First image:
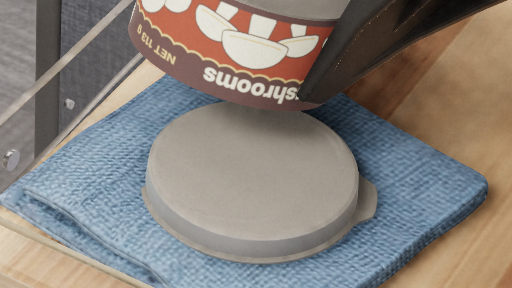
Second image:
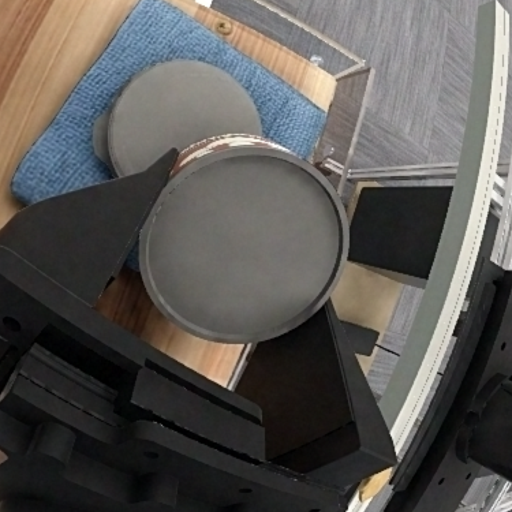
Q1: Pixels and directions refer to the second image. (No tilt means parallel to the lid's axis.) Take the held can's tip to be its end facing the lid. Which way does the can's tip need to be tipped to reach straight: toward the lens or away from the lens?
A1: Toward the lens, by 14°.

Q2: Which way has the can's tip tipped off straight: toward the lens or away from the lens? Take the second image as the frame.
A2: Away from the lens, by 14°.

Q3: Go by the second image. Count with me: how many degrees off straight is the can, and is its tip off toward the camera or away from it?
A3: 14 degrees, away from the camera.

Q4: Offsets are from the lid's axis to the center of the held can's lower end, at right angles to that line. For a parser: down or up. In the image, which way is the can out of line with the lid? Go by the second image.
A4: down

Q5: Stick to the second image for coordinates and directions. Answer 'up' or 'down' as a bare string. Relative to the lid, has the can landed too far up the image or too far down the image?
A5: down

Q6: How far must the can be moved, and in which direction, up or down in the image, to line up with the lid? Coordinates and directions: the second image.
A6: 35 mm up

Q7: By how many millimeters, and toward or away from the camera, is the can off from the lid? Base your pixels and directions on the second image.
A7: 8 mm away from the camera.

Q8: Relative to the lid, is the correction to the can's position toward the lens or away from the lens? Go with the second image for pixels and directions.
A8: Toward the lens

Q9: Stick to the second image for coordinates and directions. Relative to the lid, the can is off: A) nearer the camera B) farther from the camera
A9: B

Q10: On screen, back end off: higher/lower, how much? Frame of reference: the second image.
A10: Lower, 14°

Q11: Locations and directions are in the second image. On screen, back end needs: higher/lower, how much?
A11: Higher, 14°

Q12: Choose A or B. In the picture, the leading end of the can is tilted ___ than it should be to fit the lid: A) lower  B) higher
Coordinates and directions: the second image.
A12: B
